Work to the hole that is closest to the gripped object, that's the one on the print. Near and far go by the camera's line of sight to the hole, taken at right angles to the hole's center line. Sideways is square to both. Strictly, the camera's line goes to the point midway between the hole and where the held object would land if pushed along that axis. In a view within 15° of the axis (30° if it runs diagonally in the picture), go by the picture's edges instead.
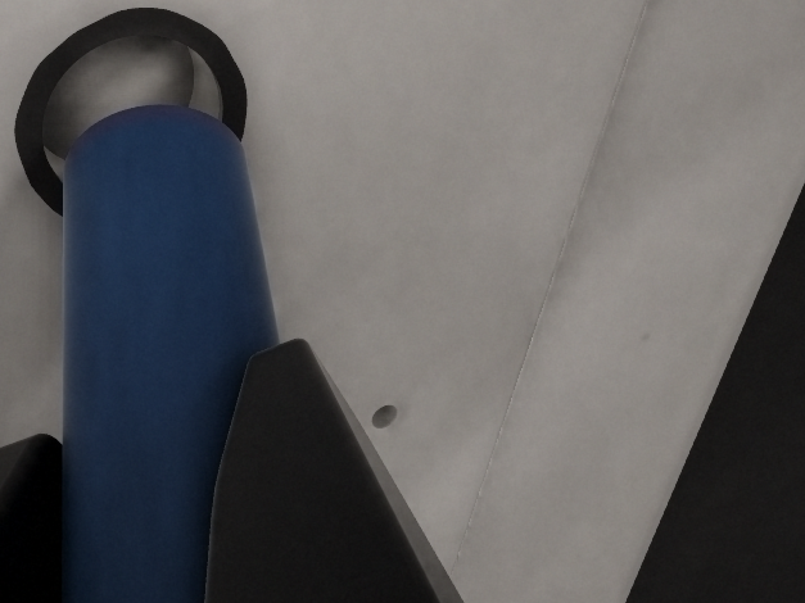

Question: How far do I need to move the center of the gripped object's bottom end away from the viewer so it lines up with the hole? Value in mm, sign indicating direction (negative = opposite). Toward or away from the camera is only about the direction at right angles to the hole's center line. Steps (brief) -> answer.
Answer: Leading end at (155, 170), hole at (135, 123)
Gap along the axis ≈ 5.9 mm
Pushed straight in, it lands at (136, 141)
Its miss has a component of 15.6 px away from the viewer
Scale that way ≈ 9.4 px/mm
Offset = 15.6 / 9.4 = 1.7 mm
=> -1.7
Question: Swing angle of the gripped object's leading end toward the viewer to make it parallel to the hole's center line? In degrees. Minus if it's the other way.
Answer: -7
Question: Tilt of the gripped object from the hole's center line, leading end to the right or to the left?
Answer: Right
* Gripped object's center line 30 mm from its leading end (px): (185, 480)
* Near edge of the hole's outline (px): (86, 52)
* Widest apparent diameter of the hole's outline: 188 px
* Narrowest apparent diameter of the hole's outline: 162 px
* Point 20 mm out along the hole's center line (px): (211, 232)
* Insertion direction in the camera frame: [-0.36, -0.42, 0.84]
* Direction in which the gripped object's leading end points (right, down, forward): [-0.12, -0.66, 0.74]
